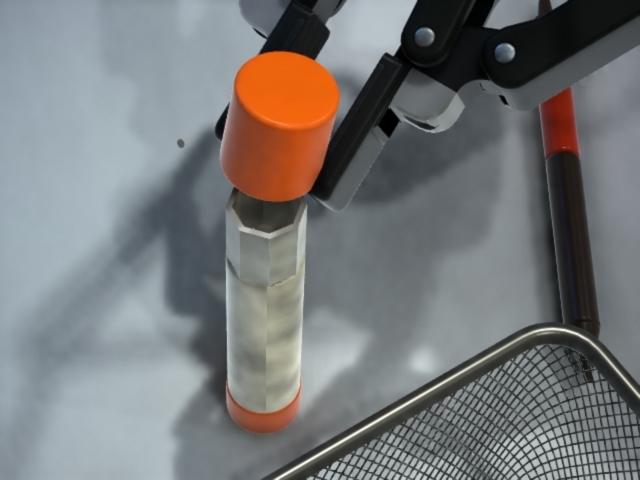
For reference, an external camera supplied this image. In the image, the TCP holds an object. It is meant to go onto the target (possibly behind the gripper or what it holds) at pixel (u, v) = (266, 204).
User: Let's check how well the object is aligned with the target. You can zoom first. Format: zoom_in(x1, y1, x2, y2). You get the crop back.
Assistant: zoom_in(110, 20, 340, 250)
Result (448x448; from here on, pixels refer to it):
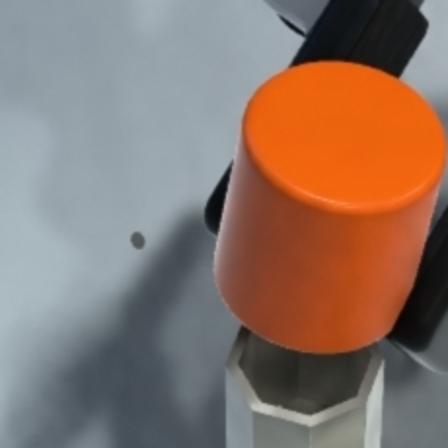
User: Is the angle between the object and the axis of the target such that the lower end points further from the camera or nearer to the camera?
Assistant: Nearer
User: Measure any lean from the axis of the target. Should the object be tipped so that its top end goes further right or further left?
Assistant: left
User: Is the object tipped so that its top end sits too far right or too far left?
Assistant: right
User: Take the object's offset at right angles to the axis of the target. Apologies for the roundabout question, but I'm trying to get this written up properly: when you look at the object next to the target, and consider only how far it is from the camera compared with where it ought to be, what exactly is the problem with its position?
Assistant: It's too far from the camera
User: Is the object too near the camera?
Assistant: No
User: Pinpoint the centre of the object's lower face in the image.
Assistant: (311, 281)
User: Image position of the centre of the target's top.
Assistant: (304, 359)
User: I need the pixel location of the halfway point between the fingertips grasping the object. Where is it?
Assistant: (323, 297)
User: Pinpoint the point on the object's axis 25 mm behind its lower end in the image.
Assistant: (344, 140)
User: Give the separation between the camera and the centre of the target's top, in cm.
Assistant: 47.9 cm
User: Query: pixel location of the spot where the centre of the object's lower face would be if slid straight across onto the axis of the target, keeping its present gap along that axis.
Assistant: (304, 341)
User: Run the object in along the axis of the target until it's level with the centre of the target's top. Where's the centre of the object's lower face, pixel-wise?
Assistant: (311, 298)
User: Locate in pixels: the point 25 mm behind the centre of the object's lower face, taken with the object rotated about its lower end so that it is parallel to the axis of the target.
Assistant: (314, 158)
